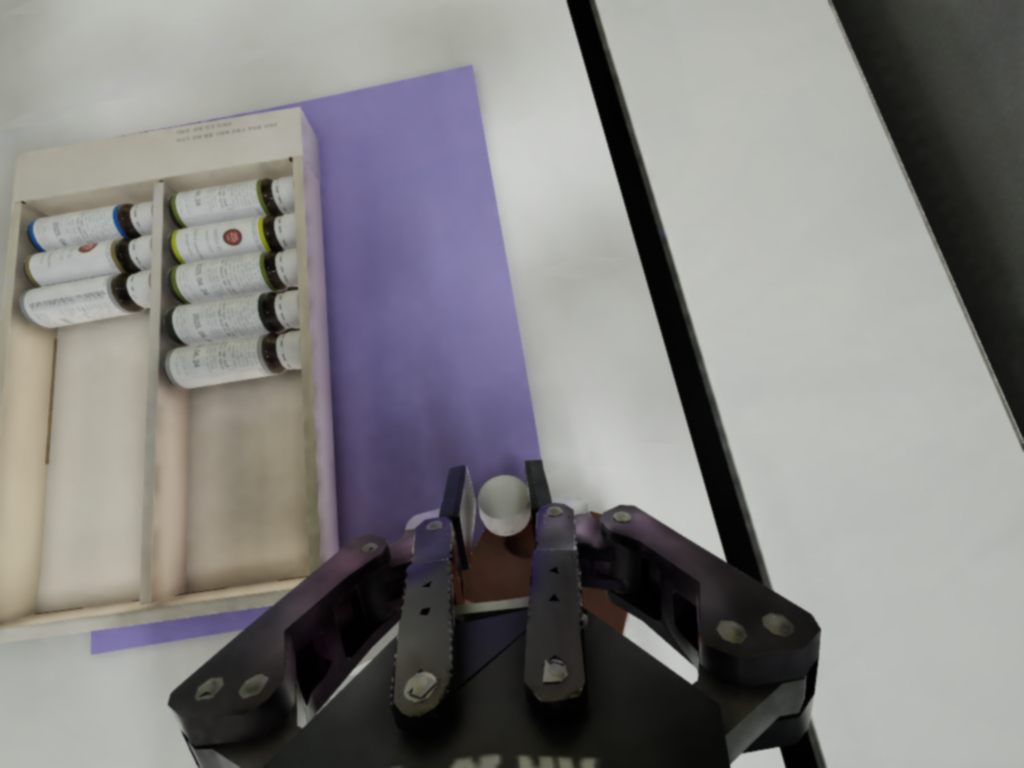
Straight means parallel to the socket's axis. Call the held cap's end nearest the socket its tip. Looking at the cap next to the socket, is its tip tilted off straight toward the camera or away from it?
Its tip is tilted off away from the camera.
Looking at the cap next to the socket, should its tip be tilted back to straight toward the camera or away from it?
Its tip should be tilted back toward the camera.
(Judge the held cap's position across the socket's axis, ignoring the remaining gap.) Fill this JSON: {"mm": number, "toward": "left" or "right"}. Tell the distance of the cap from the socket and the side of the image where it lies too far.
{"mm": 8.2, "toward": "left"}
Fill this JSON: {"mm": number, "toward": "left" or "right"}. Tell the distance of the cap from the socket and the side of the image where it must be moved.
{"mm": 8.2, "toward": "right"}
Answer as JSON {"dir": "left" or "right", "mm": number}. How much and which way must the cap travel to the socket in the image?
{"dir": "right", "mm": 8.2}
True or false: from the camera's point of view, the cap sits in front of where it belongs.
False
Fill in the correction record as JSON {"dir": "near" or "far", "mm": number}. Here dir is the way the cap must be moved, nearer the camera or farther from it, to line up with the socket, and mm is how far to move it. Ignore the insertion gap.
{"dir": "near", "mm": 4.4}
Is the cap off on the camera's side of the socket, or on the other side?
the other side
